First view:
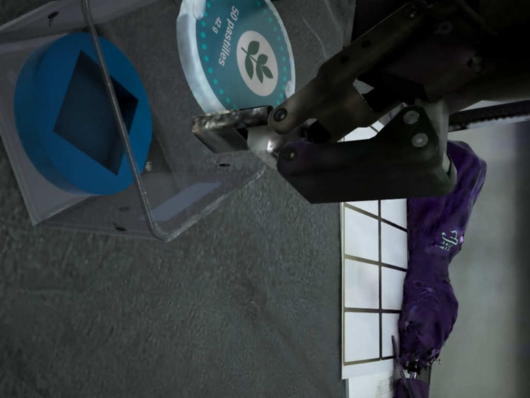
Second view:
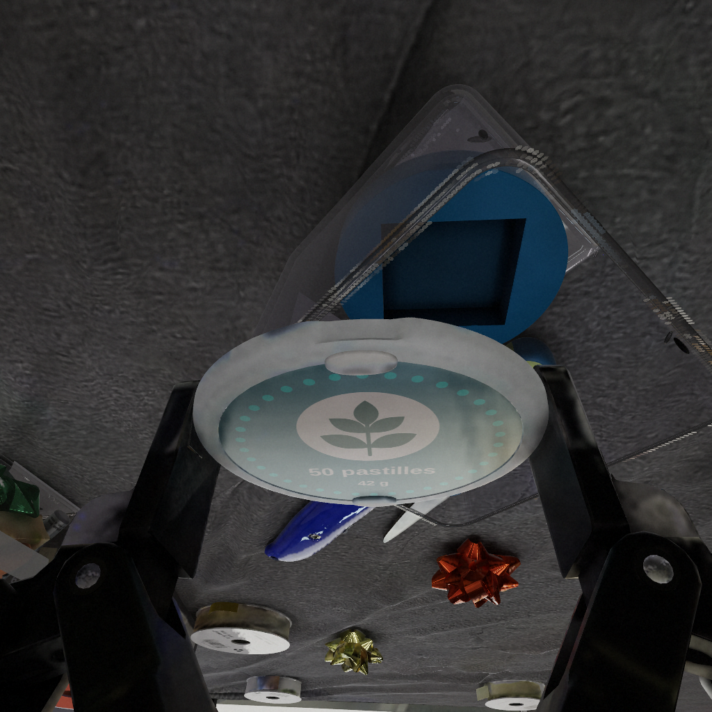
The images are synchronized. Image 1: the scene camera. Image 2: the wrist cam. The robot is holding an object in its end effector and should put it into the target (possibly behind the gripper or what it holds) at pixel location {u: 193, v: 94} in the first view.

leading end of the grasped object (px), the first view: (238, 56)
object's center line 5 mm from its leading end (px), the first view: (246, 53)
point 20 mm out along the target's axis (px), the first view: (231, 87)
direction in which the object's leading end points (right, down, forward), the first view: [-0.79, 0.11, 0.61]
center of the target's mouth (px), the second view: (469, 411)
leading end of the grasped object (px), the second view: (369, 426)
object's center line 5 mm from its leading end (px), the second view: (369, 446)
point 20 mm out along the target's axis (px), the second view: (480, 480)
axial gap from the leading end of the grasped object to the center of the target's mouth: 12 mm
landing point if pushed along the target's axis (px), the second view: (370, 387)
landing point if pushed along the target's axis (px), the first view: (216, 61)
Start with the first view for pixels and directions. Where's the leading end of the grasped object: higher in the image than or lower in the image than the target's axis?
higher
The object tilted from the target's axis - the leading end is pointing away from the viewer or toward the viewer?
away
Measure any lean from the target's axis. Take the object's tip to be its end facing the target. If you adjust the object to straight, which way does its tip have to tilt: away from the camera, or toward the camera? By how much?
Toward the camera, 7 degrees
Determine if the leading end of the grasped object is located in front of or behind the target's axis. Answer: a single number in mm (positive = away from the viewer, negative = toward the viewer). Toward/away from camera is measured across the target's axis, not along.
24
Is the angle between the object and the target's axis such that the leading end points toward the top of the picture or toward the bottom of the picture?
down
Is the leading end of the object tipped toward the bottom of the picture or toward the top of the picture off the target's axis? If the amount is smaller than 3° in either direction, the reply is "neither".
down
